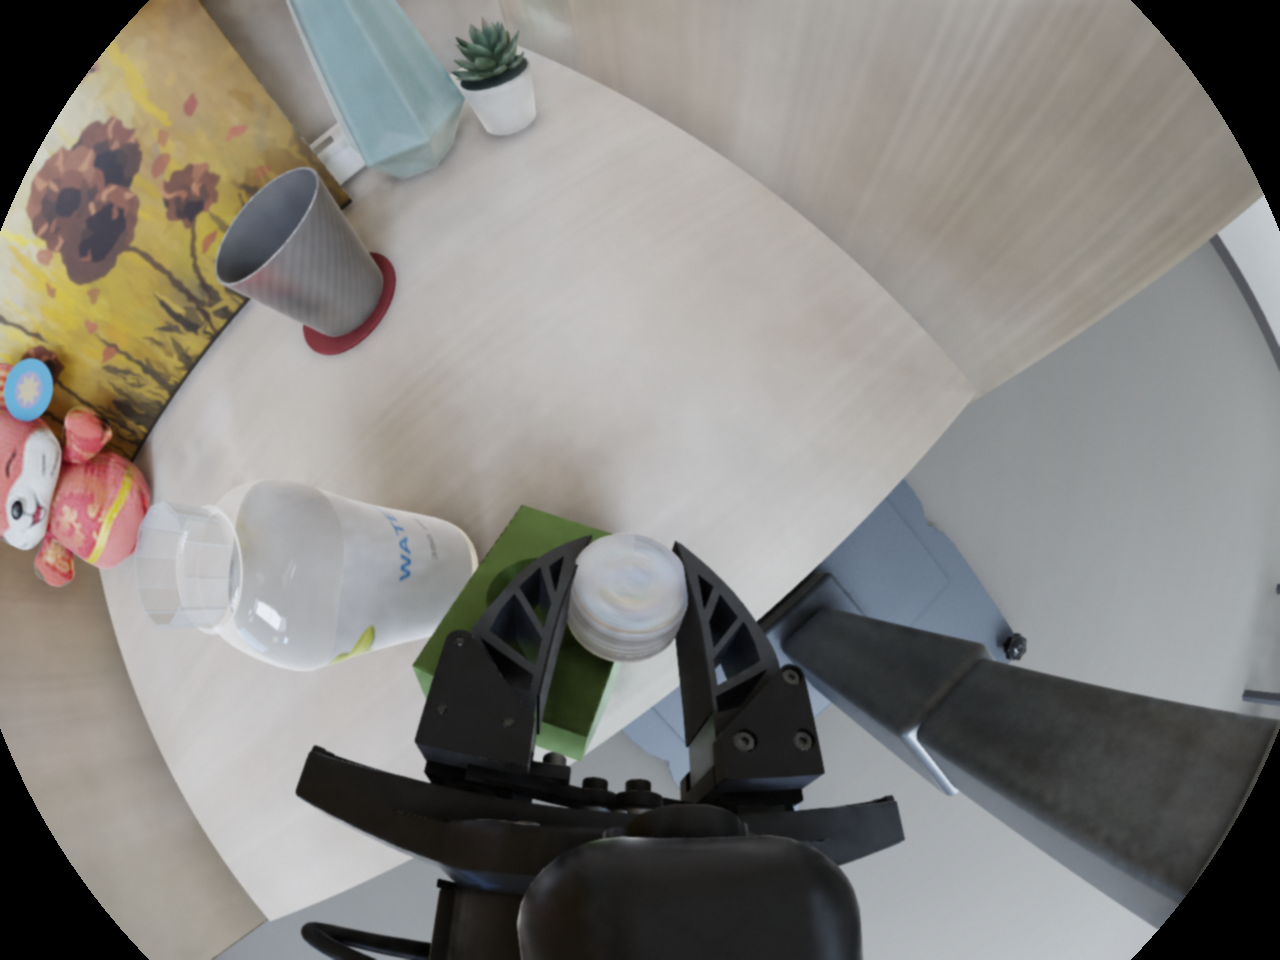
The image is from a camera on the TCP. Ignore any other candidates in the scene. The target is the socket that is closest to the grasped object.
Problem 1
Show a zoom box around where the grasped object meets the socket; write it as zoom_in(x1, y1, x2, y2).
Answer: zoom_in(370, 430, 830, 890)
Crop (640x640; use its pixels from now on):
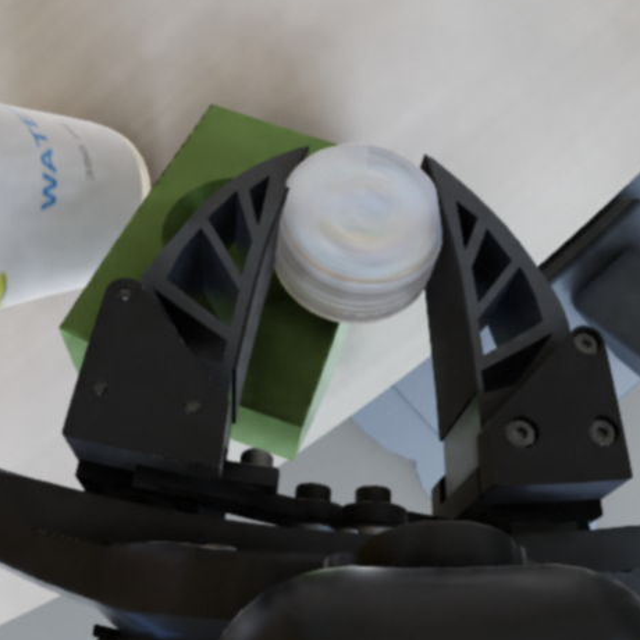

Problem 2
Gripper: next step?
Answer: Swing the grasped object's rear end 10 degrees away from the camera, pivoting on its leading end. Move the grasped object 28.7 mm left and 6.9 mm away from the camera. Then slide it straight in.

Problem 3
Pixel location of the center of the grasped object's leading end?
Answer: [352, 250]

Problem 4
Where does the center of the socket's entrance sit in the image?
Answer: [243, 237]

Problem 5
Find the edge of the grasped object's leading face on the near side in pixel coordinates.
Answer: [345, 325]

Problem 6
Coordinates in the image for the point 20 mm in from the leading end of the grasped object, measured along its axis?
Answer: [364, 210]

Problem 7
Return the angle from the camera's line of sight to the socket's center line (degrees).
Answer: 37 degrees

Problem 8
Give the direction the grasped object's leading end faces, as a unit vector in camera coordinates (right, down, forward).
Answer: [-0.16, 0.67, 0.72]

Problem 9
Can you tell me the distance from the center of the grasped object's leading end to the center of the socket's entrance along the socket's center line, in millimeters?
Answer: 10.9 mm

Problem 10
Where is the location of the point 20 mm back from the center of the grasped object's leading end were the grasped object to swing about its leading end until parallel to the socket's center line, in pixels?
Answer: [365, 198]

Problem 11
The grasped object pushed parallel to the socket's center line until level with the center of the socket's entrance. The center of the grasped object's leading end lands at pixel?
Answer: [346, 274]
